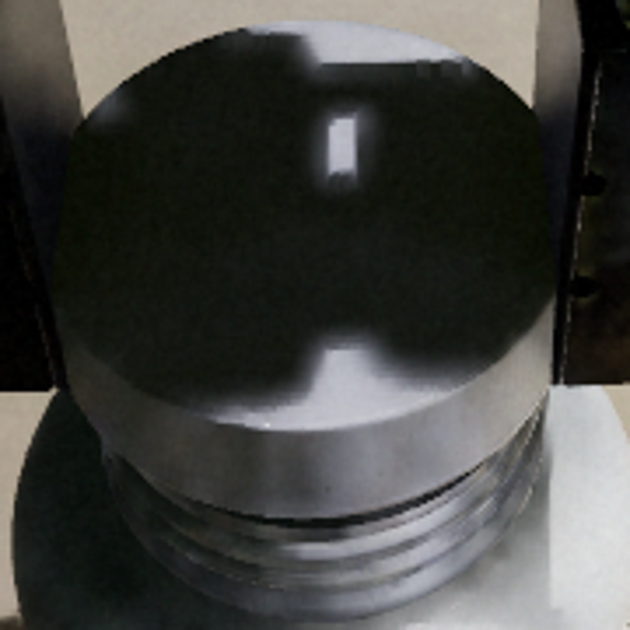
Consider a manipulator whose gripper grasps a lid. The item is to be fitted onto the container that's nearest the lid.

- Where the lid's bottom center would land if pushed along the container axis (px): [314, 312]
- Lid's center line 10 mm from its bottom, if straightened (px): [309, 215]
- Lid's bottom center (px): [313, 295]

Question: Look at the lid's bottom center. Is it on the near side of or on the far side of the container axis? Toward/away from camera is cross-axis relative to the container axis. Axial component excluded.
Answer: Far side

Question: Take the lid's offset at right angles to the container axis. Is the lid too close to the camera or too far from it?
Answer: Too far
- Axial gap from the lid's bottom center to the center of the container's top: 2.3 mm

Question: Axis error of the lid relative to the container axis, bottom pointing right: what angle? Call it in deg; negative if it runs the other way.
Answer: 0
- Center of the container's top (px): [322, 335]
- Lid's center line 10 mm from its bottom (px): [308, 213]

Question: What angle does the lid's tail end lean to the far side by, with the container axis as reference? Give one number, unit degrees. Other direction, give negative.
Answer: +1

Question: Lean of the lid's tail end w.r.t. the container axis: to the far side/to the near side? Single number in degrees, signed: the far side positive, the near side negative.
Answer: +1
